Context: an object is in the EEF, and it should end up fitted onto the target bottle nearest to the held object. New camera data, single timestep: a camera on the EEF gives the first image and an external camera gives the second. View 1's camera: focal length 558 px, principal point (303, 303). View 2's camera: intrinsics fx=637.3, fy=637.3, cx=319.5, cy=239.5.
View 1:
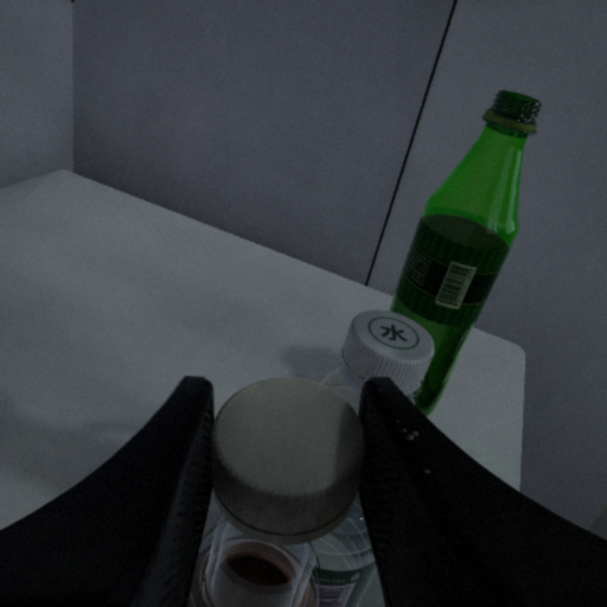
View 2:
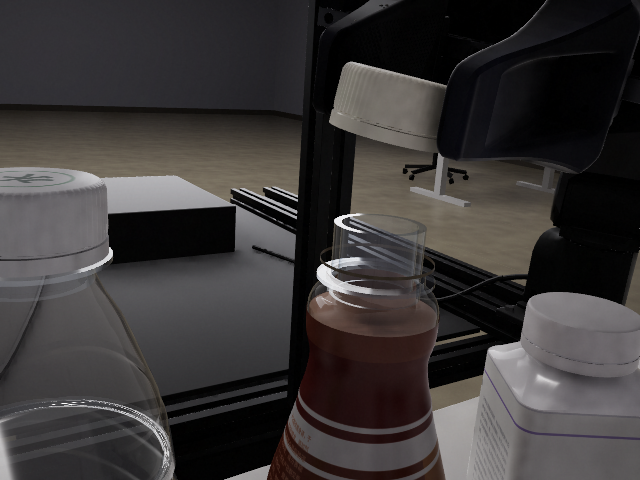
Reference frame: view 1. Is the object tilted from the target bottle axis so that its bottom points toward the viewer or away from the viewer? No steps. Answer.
away
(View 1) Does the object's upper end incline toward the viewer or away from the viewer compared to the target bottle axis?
toward
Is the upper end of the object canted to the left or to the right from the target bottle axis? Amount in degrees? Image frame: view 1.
left, 8°
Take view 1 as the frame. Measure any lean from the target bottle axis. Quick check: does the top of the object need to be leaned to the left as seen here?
No.
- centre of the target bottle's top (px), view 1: (265, 543)
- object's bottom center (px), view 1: (285, 476)
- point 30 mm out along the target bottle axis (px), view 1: (290, 458)
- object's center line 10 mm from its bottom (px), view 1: (287, 446)
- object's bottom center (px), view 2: (387, 136)
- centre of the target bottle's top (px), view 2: (380, 224)
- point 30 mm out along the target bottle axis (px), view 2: (390, 112)
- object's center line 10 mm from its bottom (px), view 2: (397, 98)
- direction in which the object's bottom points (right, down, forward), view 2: [-0.24, 0.93, 0.28]
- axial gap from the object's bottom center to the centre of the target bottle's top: 23.9 mm
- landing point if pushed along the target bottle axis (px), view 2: (379, 224)
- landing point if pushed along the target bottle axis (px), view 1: (266, 542)
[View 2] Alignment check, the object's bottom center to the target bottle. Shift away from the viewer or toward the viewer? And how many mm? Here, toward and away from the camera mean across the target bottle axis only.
away, 0.2 mm
